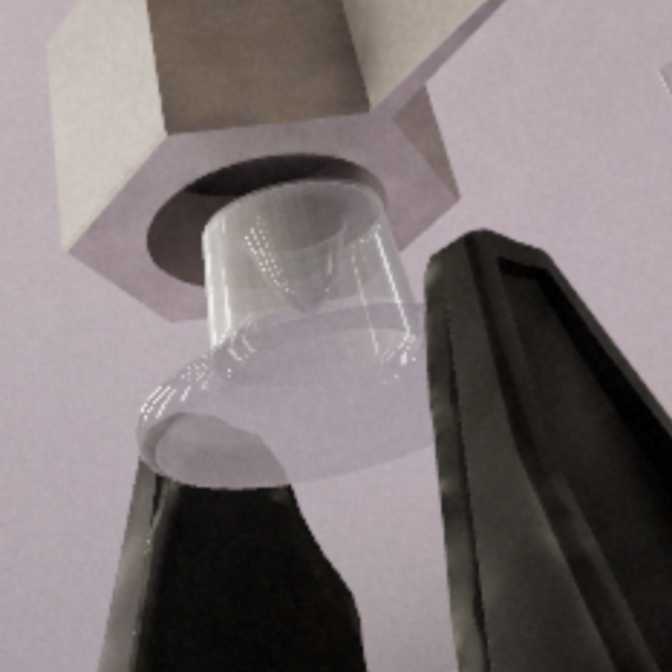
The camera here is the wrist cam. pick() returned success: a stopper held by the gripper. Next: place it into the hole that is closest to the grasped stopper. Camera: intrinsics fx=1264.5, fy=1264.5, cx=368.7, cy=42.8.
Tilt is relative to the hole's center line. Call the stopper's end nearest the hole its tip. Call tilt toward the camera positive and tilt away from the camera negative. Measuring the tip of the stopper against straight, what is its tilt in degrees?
+5°
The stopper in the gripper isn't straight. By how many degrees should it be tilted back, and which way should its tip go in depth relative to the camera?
5°, tip away from the camera
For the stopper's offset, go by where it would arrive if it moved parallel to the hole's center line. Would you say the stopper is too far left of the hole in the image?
No
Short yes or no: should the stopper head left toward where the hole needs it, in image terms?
Yes
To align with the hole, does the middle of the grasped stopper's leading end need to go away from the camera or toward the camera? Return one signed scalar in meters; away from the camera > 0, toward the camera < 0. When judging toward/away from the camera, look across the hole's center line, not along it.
0.0044
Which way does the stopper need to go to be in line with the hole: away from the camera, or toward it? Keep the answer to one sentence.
It needs to go away from the camera.
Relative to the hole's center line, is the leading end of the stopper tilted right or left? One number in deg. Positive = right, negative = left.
0
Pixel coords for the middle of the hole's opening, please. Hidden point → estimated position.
[269, 226]
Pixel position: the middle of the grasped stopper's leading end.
[293, 224]
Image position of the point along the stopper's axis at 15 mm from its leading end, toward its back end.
[320, 352]
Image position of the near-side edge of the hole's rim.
[254, 158]
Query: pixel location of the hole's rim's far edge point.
[282, 284]
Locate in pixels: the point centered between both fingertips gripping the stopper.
[399, 384]
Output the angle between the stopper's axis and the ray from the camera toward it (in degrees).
64
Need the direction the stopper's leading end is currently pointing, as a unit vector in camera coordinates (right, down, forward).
[-0.22, -0.80, 0.55]
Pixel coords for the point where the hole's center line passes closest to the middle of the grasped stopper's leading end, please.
[273, 249]
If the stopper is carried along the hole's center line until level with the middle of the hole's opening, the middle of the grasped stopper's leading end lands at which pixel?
[288, 201]
